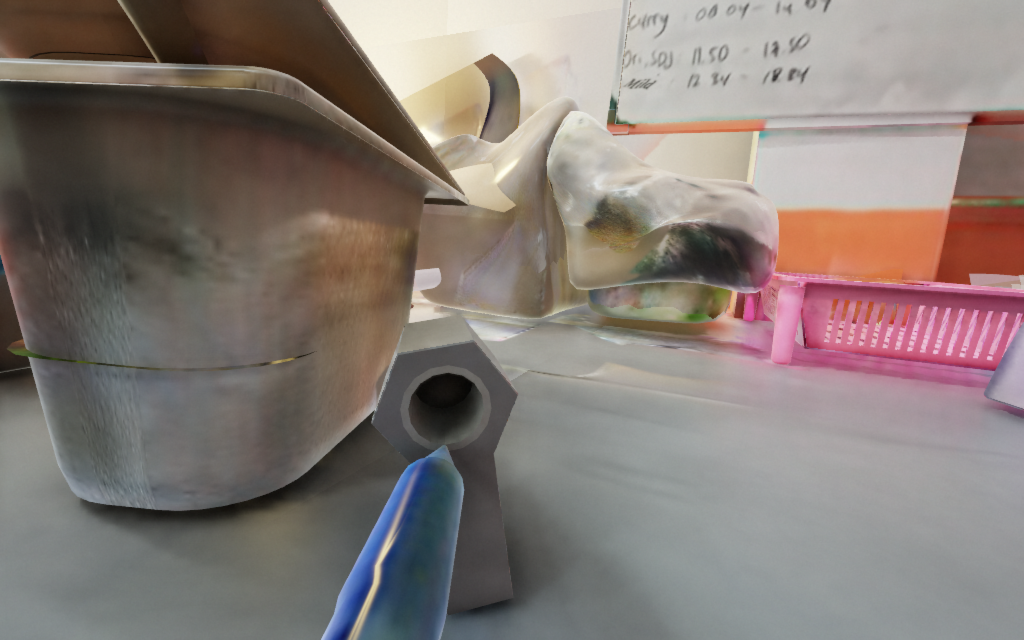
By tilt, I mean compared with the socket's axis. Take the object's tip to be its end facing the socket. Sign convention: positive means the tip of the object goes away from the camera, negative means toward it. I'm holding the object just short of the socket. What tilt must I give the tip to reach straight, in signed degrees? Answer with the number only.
-7.9
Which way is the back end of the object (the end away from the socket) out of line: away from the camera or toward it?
Toward it
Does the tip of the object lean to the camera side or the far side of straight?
It leans to the far side, by 7.9°.
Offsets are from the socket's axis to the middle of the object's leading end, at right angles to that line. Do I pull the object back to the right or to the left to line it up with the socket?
right
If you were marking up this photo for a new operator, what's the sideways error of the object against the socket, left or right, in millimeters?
Left, 1.2 mm
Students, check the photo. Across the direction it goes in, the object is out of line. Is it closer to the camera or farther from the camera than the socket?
Farther
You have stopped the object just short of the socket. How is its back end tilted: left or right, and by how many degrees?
Left, 7.1°
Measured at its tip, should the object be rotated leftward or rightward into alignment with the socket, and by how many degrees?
Leftward, 7.1°
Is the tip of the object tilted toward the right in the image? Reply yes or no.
yes
